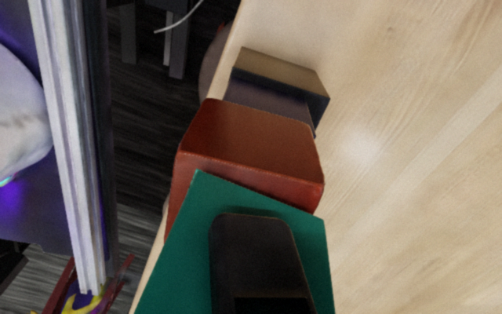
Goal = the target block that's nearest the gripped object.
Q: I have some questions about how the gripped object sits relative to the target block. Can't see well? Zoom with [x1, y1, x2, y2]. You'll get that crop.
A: [120, 4, 430, 314]
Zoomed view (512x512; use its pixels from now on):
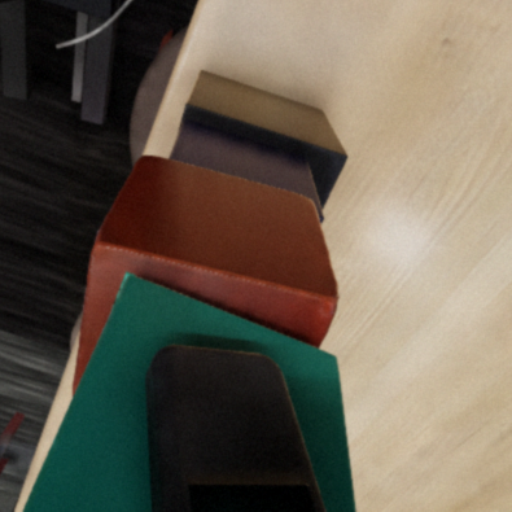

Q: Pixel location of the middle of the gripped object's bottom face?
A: (192, 379)

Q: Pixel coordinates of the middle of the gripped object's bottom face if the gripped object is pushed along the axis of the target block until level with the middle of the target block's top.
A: (194, 369)

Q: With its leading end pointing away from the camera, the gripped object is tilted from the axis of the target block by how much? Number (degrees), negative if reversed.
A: -4

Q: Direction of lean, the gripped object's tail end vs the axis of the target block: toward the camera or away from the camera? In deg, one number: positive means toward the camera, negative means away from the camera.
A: -4

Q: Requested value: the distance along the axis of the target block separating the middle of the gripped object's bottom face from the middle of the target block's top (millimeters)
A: 3

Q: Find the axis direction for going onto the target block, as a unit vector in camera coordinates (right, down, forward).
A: [0.05, -0.54, 0.84]

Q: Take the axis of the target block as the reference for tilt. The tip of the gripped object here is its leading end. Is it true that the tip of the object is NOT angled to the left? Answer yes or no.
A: yes

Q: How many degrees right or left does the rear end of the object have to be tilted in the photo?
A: 4° right.

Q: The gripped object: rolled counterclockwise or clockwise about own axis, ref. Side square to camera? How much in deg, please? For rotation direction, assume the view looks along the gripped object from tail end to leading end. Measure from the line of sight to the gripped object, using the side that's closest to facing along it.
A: 13° clockwise

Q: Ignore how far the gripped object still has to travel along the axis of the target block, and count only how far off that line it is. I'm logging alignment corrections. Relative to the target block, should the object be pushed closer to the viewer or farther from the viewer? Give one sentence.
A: It should be pushed closer to the viewer.

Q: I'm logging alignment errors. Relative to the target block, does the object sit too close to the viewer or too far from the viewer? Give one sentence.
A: It sits too far from the viewer.

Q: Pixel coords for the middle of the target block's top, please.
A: (192, 361)

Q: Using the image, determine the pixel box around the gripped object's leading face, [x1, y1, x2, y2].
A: [73, 268, 339, 460]

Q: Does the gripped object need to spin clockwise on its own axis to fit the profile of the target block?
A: no

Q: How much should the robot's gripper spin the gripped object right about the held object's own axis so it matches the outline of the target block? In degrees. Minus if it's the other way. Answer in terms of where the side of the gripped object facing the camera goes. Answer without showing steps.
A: -8
